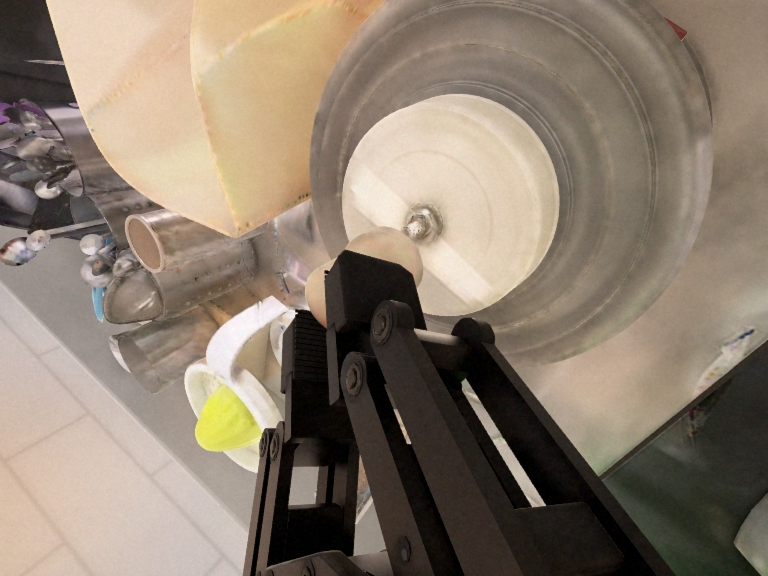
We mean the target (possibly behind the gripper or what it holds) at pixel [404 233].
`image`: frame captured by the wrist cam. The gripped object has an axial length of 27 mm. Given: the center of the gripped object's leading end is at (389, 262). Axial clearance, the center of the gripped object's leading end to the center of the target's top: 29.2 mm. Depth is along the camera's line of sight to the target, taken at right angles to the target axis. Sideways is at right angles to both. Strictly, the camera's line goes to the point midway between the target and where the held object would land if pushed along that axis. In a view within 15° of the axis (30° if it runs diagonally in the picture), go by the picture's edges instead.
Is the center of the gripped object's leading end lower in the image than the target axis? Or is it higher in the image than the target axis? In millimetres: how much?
lower, 5.3 mm
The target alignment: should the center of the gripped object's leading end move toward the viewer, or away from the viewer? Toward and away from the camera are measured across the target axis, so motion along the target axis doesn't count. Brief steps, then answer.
Leading end at (389, 262), target at (404, 233)
Gap along the axis ≈ 29.2 mm
Pushed straight on, it lands at (432, 234)
Its miss has a component of 23.4 px toward the viewer
Scale that way ≈ 2.43 px/mm
Offset = 23.4 / 2.43 = 9.6 mm
Answer: away
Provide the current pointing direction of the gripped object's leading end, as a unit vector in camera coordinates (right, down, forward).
[0.50, -0.41, 0.76]
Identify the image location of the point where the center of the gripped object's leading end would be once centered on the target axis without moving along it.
(358, 260)
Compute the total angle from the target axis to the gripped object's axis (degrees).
2°
